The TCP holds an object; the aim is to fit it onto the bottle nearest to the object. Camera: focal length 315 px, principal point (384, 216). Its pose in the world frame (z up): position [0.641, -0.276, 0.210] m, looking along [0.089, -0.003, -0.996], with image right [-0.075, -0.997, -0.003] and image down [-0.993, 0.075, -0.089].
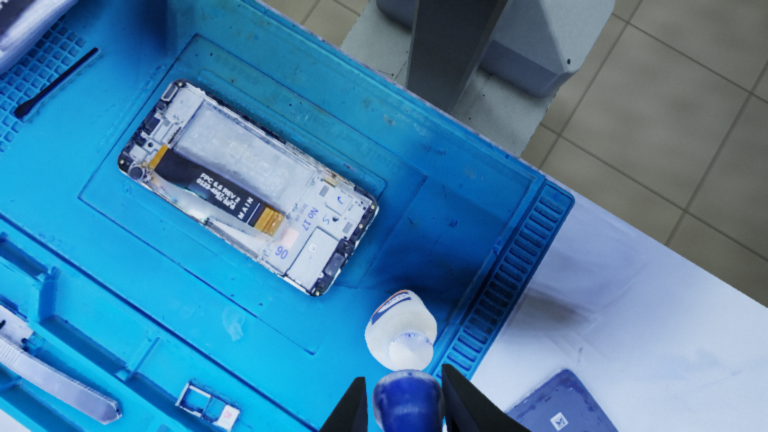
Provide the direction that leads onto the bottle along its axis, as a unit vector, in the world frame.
[0.00, 0.00, -1.00]
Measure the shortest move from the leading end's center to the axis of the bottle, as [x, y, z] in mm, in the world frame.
[5.2, -3.8, 0.0]
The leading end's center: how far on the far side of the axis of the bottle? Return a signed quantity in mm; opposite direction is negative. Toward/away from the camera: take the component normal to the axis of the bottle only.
4.8
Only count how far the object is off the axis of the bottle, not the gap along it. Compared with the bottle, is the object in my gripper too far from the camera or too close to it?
It's too far from the camera.
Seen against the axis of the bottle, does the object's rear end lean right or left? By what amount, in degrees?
0°
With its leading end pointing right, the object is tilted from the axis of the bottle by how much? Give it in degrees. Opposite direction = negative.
0
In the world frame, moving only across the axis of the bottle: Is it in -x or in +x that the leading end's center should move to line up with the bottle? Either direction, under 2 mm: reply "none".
+x
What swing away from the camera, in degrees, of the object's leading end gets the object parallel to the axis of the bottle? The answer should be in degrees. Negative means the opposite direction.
20
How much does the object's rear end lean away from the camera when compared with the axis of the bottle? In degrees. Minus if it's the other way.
20
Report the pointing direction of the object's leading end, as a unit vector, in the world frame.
[0.34, 0.04, -0.94]
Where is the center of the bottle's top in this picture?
(410, 351)
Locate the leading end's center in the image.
(407, 395)
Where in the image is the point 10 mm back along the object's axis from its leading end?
(411, 423)
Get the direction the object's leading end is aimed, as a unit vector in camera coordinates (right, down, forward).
[-0.06, -0.25, 0.97]
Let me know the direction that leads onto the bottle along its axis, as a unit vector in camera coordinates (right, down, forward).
[0.00, 0.09, 1.00]
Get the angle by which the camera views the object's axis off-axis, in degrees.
45°
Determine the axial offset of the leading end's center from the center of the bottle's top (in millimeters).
25.1 mm
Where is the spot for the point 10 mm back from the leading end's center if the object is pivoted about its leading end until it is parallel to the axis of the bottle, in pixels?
(409, 412)
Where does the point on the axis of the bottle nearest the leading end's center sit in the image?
(417, 378)
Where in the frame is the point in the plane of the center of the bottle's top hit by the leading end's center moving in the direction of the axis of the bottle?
(402, 365)
